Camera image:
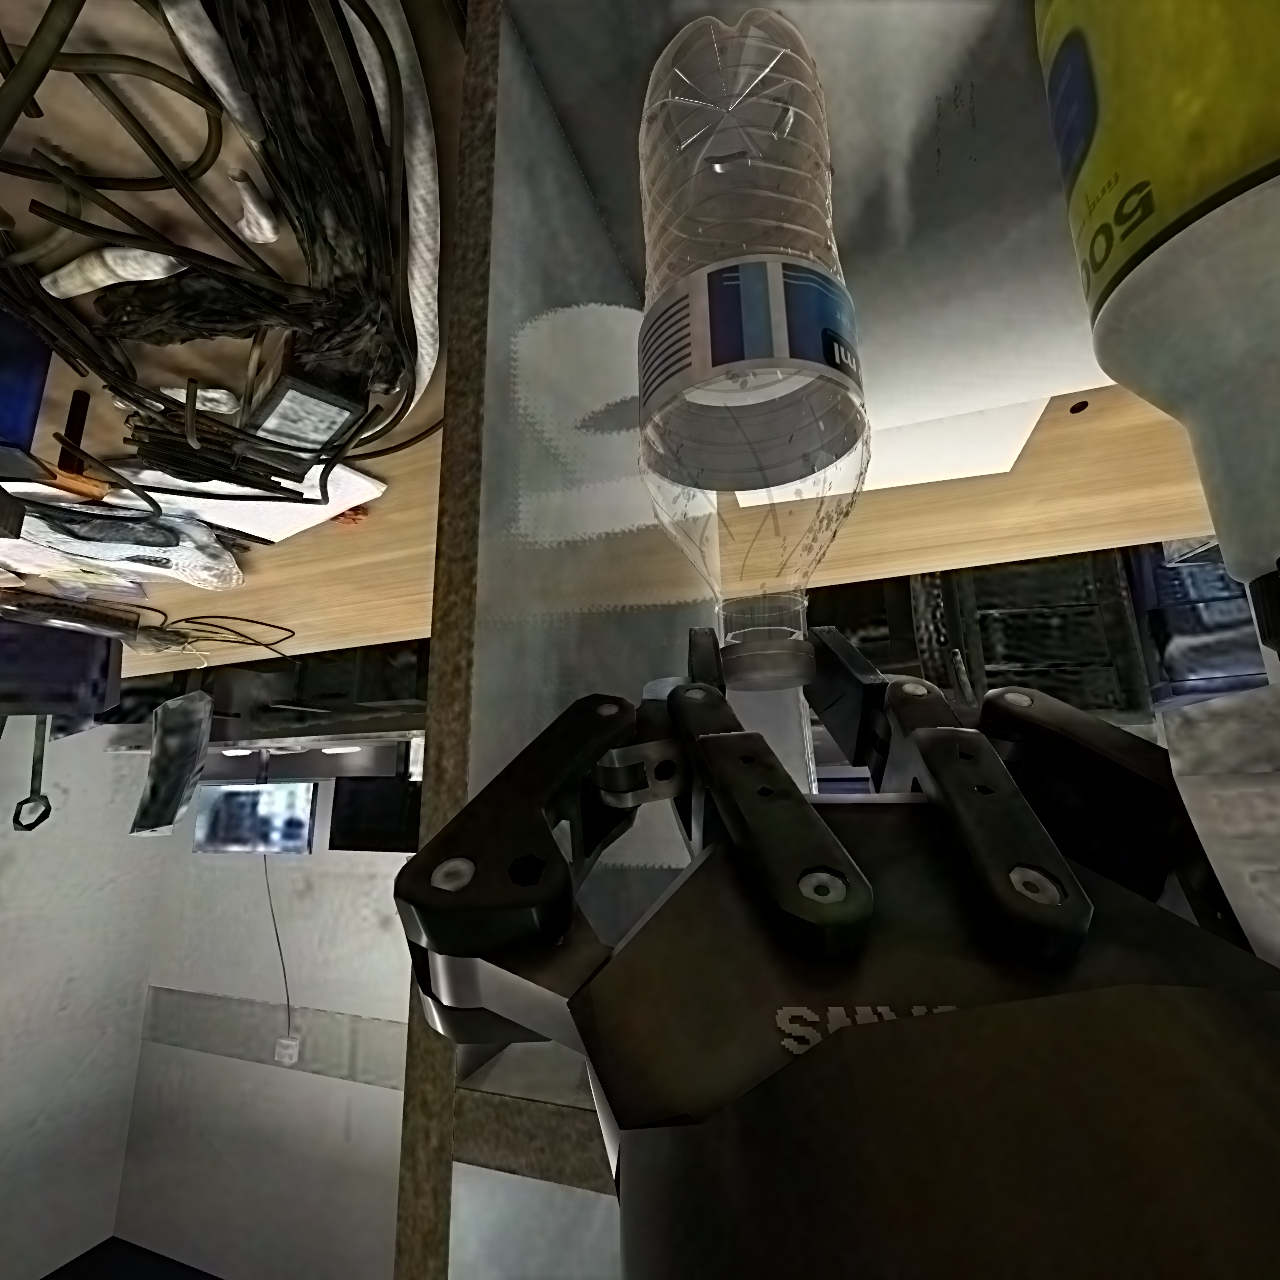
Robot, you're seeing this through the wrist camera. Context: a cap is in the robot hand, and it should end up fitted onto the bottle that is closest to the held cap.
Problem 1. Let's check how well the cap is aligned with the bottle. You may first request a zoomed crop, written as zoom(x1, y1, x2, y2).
zoom(640, 590, 810, 760)
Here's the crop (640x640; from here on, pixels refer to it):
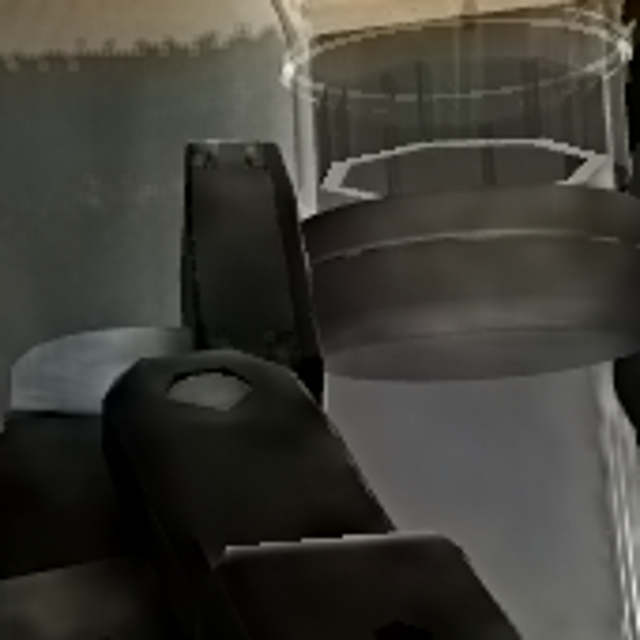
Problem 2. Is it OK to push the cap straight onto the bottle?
Yes. It's lined up and straight, so slide it straight on.
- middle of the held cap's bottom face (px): [465, 226]
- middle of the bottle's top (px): [460, 173]
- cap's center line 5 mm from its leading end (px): [471, 293]
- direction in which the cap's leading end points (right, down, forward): [-0.03, -0.97, 0.24]
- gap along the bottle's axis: 4.3 mm
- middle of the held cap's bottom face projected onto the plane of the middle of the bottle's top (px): [461, 168]
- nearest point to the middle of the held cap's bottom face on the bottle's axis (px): [464, 230]
